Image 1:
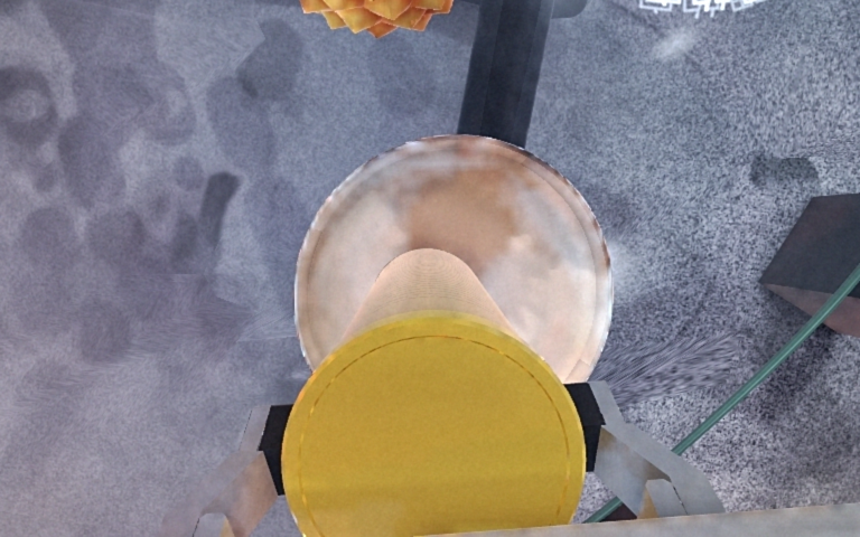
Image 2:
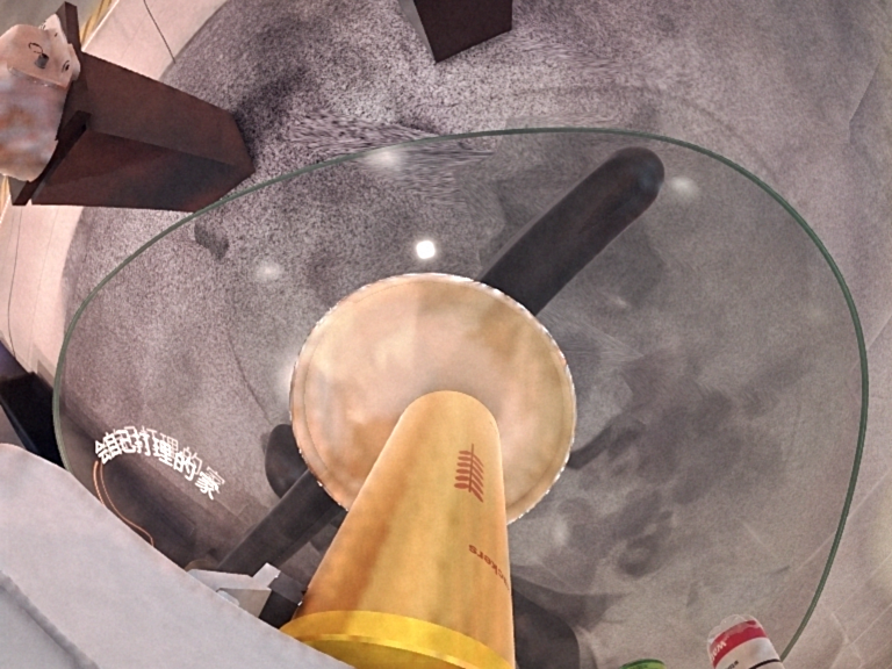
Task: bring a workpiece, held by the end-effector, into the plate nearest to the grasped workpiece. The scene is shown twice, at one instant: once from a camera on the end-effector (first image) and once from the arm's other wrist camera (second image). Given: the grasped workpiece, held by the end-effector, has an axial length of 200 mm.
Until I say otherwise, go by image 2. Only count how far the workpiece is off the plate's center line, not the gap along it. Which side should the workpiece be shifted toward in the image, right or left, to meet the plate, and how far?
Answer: Left, 16.9 mm
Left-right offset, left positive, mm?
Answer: -16.9 mm
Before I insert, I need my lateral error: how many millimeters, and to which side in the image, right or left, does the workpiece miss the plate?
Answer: 16.9 mm, right
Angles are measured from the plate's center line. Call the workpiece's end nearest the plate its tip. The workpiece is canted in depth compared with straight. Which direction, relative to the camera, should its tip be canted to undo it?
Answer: Toward the camera
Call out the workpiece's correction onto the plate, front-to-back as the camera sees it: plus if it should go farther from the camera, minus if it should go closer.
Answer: -1.6 mm
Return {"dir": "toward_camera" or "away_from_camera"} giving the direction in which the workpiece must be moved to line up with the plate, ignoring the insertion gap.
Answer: {"dir": "toward_camera"}
